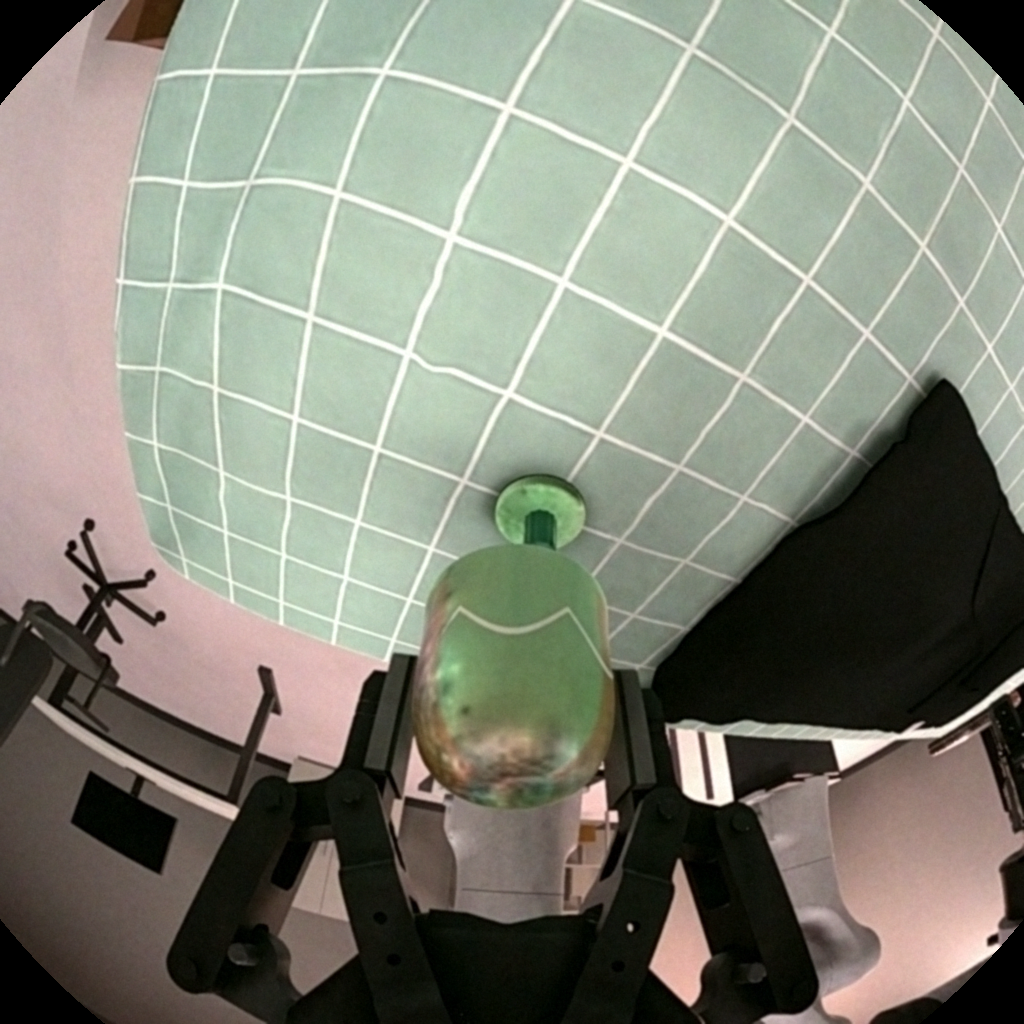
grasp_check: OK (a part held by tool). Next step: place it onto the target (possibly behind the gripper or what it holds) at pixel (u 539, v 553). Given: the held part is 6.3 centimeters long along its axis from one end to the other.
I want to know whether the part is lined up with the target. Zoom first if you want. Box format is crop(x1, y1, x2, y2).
crop(390, 450, 700, 760)
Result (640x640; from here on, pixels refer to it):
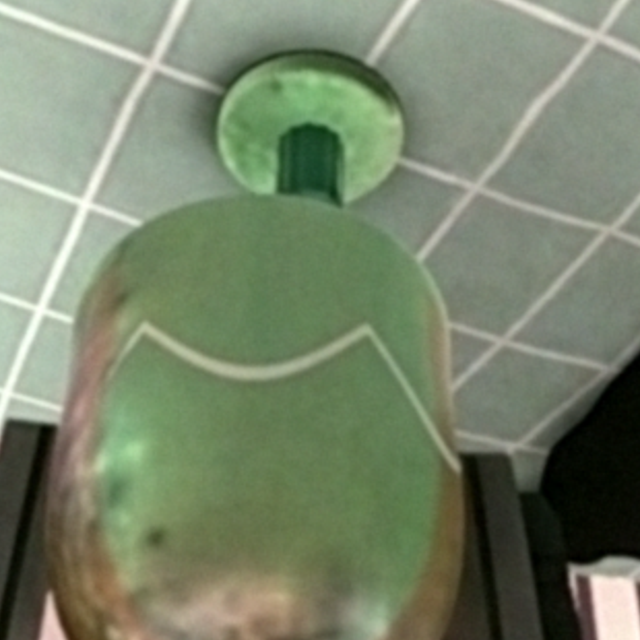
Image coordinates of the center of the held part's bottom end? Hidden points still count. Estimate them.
(260, 351)
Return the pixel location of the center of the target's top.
(307, 214)
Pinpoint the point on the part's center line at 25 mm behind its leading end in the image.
(257, 465)
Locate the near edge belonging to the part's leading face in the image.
(263, 189)
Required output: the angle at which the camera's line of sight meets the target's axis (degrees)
45
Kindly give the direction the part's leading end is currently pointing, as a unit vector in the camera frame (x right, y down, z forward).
[0.02, -0.45, 0.89]
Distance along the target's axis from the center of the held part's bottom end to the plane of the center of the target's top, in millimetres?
35.9 mm
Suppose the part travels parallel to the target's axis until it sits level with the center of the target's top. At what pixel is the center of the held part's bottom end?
(271, 196)
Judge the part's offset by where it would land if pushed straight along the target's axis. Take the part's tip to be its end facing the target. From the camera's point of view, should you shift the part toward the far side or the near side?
The far side
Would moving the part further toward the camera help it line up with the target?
No
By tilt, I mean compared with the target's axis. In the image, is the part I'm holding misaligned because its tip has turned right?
No
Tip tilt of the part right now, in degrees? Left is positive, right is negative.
+2°
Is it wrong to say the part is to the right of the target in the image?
Yes
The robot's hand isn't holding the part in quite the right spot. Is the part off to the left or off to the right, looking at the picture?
It's off to the left.
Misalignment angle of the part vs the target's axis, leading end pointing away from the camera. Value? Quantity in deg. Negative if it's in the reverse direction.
13
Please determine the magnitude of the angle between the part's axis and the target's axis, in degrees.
14
